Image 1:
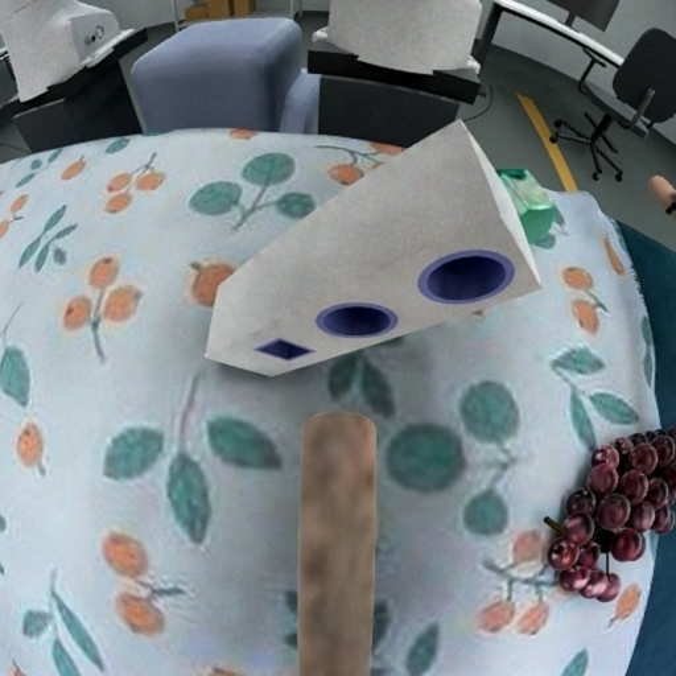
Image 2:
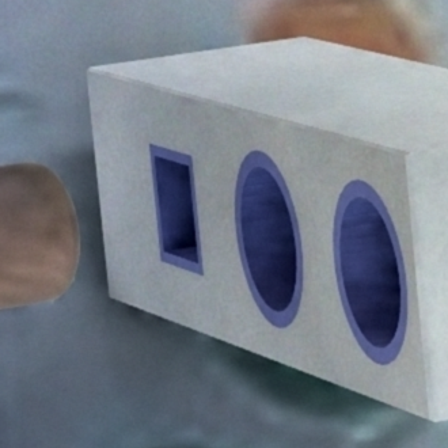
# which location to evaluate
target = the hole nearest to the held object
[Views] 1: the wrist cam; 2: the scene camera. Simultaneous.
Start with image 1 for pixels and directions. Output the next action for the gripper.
Move the held object 0.004 m right and 0.003 m farther from the camera. Then push it straight in.
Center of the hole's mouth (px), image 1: (356,322)
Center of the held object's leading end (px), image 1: (339,412)
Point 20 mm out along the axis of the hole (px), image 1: (357,395)
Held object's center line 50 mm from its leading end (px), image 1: (335,615)
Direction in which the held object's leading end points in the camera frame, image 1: [0.02, -0.92, 0.39]
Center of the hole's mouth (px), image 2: (268,239)
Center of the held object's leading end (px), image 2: (71,226)
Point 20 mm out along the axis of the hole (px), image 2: (116,263)
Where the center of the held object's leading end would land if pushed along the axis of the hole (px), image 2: (261,196)
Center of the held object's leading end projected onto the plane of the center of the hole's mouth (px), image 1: (340,317)
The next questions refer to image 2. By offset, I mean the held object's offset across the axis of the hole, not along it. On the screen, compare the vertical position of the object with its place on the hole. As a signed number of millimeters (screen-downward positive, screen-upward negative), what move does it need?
+5 mm
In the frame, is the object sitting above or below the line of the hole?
Above
